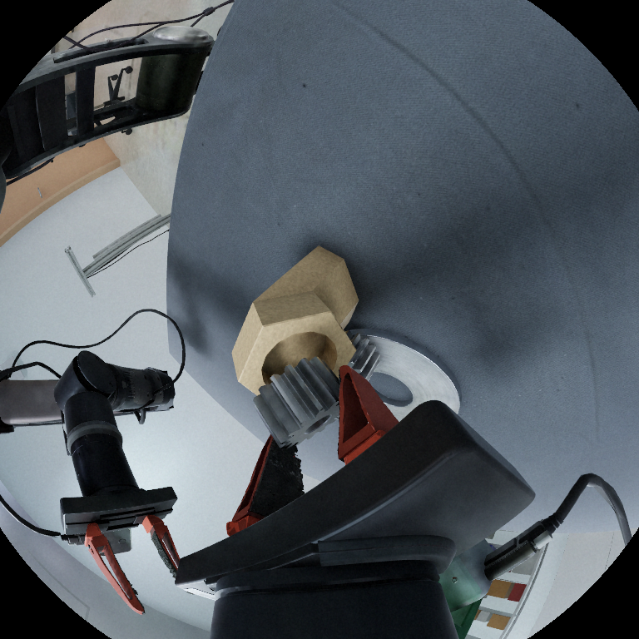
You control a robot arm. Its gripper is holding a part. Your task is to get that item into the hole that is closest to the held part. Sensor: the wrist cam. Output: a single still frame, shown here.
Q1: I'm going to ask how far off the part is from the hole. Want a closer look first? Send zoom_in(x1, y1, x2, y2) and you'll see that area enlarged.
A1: zoom_in(170, 270, 370, 470)
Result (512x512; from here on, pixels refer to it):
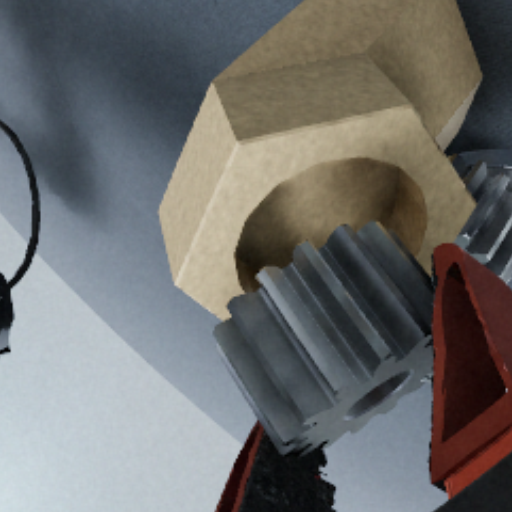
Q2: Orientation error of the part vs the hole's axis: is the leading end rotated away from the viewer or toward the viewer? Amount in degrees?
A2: toward, 21°
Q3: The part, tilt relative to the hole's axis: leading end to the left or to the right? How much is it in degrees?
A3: left, 8°
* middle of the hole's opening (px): [335, 245]
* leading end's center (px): [306, 292]
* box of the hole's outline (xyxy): [234, 158, 427, 319]
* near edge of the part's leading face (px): [287, 249]
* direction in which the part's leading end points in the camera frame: [-0.57, -0.66, 0.49]
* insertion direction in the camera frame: [-0.39, -0.48, 0.79]
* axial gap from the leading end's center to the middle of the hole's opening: 9.4 mm
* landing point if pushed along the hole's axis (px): [292, 262]
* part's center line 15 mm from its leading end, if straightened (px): [331, 346]
